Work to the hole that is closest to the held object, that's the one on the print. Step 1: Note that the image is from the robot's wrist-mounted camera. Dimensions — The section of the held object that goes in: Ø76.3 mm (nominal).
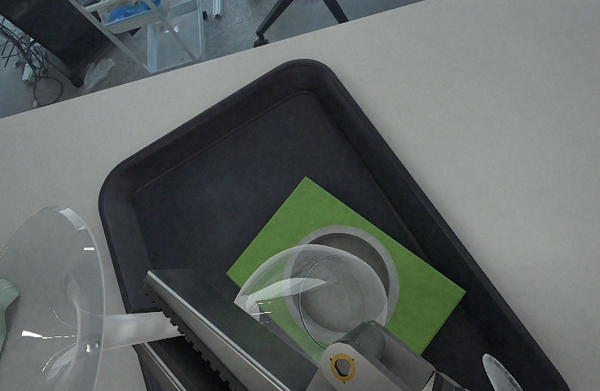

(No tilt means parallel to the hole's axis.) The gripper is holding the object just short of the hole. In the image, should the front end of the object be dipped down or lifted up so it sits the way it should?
down

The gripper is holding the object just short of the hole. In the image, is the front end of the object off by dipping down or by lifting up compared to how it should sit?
up

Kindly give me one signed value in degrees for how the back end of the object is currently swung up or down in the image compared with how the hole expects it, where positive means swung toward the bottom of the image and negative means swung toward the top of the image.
+2°

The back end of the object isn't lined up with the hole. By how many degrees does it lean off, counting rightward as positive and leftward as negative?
-18°

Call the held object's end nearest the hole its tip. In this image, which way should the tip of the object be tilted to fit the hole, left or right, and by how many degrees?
Left, 18 degrees

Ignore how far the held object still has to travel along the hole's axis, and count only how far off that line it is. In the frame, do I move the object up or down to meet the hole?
up

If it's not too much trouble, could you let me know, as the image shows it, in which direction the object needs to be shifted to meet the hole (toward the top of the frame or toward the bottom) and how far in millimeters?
Toward the top of the frame, 15.3 mm

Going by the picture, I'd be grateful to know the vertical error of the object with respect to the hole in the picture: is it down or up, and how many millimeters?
Down, 15.3 mm

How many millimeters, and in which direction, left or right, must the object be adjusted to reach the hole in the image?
2.2 mm, left

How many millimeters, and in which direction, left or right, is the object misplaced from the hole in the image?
2.2 mm, right

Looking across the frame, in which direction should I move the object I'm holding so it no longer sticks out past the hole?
To the left.
